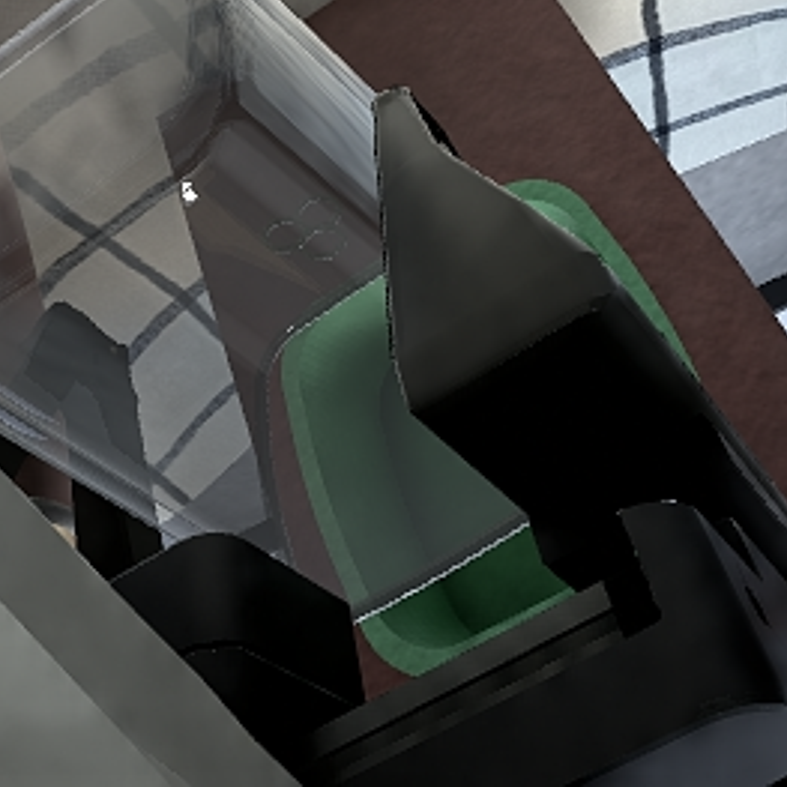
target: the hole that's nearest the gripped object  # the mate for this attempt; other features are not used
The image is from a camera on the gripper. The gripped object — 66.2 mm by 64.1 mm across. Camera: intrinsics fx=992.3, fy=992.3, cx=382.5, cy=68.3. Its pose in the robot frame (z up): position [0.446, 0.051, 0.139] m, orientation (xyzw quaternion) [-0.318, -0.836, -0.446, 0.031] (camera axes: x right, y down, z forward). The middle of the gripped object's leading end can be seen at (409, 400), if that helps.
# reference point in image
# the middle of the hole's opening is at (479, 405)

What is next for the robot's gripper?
Tilt the gripped object's back end 8 degrees toward the bottom of the picture and 13 degrees to the near side, pivoting on its leading end. Shift the gripped object 4.6 mm toward the top of the picture and 8.9 mm to the near side. Then guide it straight in.
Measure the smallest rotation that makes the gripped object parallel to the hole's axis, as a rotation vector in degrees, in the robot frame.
[-15, 1, -2]
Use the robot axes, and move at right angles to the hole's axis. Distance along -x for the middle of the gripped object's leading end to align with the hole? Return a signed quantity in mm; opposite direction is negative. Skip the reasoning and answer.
9.2
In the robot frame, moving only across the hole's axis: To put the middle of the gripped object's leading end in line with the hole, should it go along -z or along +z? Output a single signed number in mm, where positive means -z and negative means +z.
-3.9
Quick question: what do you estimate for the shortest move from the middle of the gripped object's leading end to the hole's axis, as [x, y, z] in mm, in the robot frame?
[-9.2, 0.9, 3.9]
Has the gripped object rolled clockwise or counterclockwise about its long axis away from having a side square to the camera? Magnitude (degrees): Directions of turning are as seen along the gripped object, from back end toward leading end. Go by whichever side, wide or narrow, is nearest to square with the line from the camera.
29 degrees clockwise
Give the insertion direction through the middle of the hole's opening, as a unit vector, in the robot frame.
[0.09, 1.00, 0.00]
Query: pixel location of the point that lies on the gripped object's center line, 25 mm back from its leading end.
(332, 339)
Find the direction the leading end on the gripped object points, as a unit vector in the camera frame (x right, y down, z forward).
[0.54, 0.61, 0.59]
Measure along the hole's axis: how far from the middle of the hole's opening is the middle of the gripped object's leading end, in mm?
9.6 mm
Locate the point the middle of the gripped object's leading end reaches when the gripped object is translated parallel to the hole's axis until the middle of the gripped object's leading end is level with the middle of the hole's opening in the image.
(429, 409)
